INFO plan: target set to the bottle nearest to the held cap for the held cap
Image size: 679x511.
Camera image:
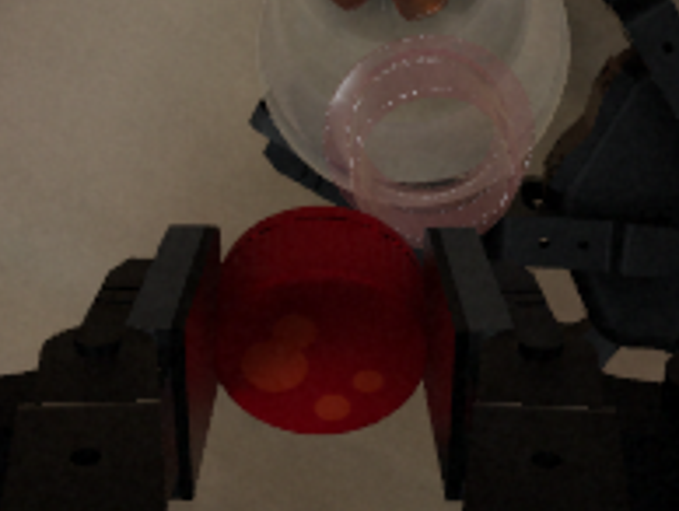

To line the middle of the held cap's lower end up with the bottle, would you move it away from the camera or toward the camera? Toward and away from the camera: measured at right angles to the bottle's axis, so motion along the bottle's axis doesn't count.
Toward
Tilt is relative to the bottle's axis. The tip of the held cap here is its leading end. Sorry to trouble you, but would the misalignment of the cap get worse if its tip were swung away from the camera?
No
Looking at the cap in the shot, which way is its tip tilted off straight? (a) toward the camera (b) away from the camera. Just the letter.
a
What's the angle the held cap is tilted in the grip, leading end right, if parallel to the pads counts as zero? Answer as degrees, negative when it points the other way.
-1
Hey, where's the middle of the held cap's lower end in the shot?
(320, 290)
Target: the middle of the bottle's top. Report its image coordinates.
(435, 170)
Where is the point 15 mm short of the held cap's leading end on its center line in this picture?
(321, 359)
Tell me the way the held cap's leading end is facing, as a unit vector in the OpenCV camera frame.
[-0.04, -0.47, 0.88]
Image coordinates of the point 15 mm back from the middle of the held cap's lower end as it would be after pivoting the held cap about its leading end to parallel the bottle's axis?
(319, 340)
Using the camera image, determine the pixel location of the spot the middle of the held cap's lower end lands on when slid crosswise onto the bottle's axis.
(439, 186)
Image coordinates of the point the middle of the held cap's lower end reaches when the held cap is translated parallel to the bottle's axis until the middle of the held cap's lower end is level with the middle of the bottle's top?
(321, 271)
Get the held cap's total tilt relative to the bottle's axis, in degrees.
12 deg
